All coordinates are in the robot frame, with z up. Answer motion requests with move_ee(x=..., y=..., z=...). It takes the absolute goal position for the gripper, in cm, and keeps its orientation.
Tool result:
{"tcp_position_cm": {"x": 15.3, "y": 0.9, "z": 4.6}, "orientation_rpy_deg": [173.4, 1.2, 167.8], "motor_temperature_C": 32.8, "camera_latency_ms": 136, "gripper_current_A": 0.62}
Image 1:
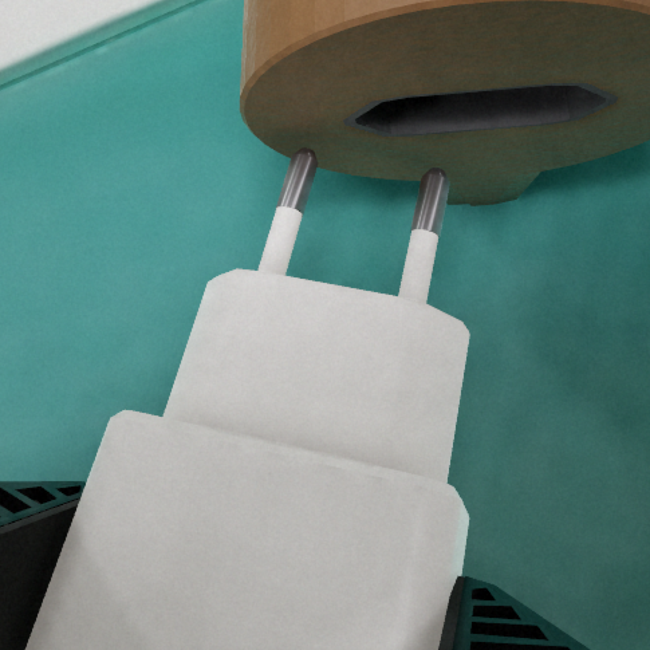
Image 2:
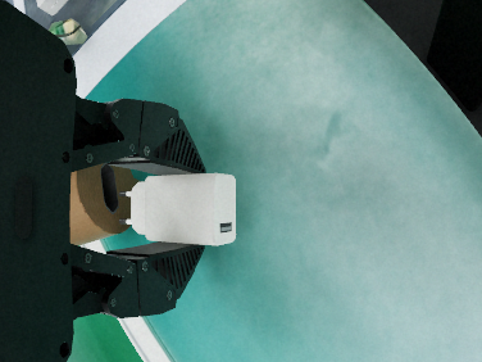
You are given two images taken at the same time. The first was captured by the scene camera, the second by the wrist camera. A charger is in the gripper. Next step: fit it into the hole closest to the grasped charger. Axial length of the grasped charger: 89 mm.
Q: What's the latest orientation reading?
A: [173.4, 1.2, 167.8]
